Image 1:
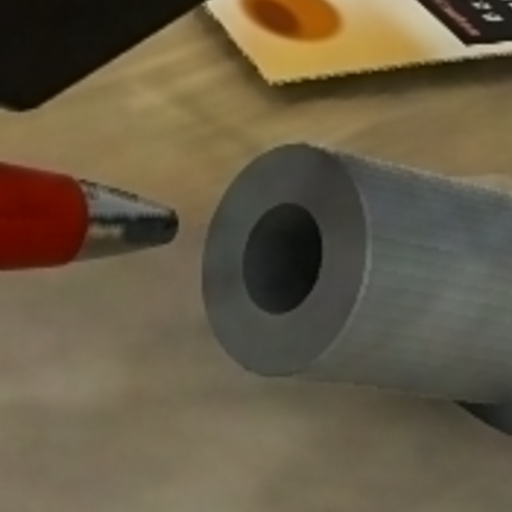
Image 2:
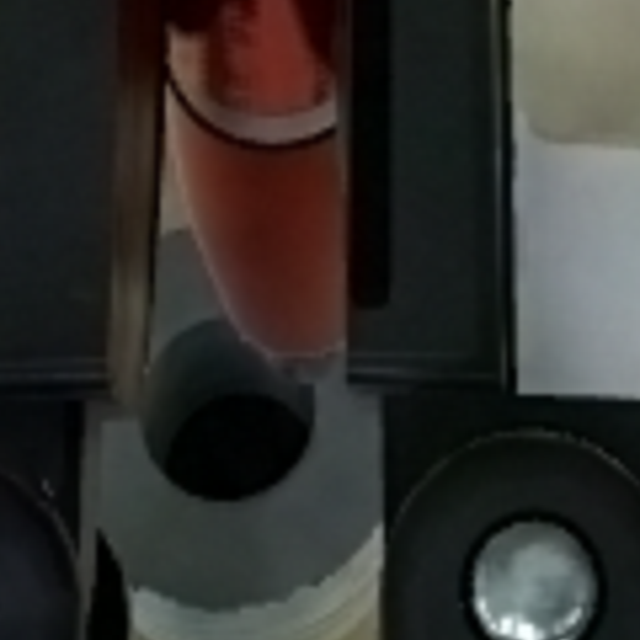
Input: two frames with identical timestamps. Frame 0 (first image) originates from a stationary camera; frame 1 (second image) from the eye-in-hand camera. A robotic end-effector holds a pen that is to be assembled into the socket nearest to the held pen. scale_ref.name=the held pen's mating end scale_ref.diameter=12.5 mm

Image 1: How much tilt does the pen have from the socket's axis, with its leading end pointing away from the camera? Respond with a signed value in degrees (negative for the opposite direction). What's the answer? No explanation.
-2
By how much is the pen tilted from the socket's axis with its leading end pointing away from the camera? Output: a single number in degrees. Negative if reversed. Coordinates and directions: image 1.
-2
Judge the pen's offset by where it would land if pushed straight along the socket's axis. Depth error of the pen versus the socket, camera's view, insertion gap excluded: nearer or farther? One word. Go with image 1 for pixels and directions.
farther
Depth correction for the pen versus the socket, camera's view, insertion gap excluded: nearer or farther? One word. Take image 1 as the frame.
nearer
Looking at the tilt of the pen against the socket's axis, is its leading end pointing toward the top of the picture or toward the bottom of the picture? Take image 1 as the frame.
Up
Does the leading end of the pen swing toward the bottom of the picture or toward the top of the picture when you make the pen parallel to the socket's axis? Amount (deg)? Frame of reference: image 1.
6° down
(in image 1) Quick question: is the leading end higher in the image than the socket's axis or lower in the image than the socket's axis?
Higher
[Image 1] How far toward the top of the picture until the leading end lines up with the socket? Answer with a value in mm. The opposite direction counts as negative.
-1
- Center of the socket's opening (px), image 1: (282, 258)
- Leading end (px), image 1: (169, 225)
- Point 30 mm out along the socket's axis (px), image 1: (79, 221)
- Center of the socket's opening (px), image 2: (227, 407)
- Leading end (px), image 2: (307, 356)
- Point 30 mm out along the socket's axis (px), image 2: (207, 314)
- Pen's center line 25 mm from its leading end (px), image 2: (294, 224)
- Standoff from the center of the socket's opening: 12 mm
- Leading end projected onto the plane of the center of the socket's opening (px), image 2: (310, 392)
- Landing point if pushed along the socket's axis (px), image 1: (249, 240)
